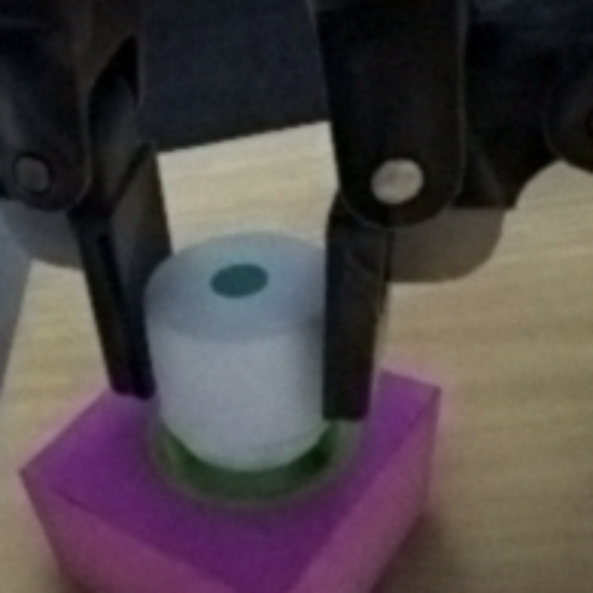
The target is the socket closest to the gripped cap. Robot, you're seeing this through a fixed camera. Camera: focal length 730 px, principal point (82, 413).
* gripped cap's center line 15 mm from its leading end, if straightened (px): (242, 351)
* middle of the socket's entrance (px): (249, 427)
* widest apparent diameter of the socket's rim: 177 px
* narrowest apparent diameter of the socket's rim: 122 px
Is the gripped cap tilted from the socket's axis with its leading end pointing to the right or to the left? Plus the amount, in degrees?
1° left
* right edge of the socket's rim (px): (340, 418)
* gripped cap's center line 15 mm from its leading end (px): (244, 351)
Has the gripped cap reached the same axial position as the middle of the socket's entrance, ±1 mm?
no
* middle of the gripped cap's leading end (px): (249, 417)
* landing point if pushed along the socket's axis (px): (251, 436)
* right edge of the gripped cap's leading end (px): (325, 410)
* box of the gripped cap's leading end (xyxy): [176, 369, 325, 471]
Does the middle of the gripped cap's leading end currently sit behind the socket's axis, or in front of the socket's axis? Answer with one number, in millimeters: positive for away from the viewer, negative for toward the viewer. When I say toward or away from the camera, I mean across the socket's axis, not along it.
-2.3
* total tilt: 1°
